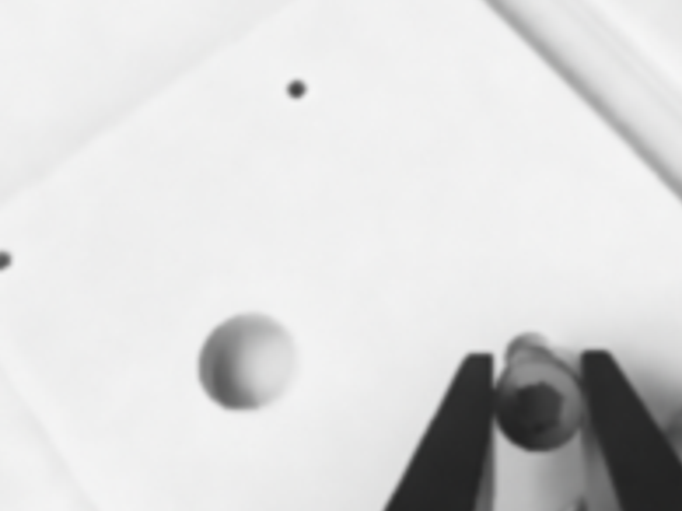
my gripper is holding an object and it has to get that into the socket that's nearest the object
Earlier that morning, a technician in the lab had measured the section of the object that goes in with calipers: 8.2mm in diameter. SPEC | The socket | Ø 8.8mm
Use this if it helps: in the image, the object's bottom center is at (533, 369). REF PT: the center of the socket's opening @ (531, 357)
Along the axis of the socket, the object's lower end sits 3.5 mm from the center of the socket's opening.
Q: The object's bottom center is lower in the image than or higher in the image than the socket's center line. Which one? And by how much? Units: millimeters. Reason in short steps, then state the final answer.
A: Bottom at (533, 369), socket at (531, 357)
Gap along the axis ≈ 3.5 mm
Pushed straight in, it lands at (534, 374)
Its miss has a component of 16.9 px down in the image
Scale that way ≈ 5.76 px/mm
Offset = 16.9 / 5.76 = 2.9 mm
So: Lower, 2.9 mm
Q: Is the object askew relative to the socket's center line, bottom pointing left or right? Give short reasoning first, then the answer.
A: Bottom at (533, 369)
20 mm back along its center line: (537, 395)
If it were straight, that would be at (525, 339)
The difference has a component of 11.7 px right
At about 6.68 px/mm, that's 11.7 / 6.68 = 1.8 mm
Its upper end leans asin(1.8 / 20) = 5° that way, so its bottom points left
So: Left
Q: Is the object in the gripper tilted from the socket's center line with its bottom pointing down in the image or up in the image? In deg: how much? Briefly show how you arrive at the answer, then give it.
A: Bottom at (533, 369)
20 mm back along its center line: (537, 395)
If it were straight, that would be at (525, 339)
The difference has a component of 53.3 px down in the image
At about 6.59 px/mm, that's 53.3 / 6.59 = 8.1 mm
Its upper end leans asin(8.1 / 20) = 24° that way, so its bottom points up in the image
So: Up, 24°
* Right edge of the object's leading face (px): (558, 369)
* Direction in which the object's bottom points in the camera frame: [-0.04, -0.05, 1.00]
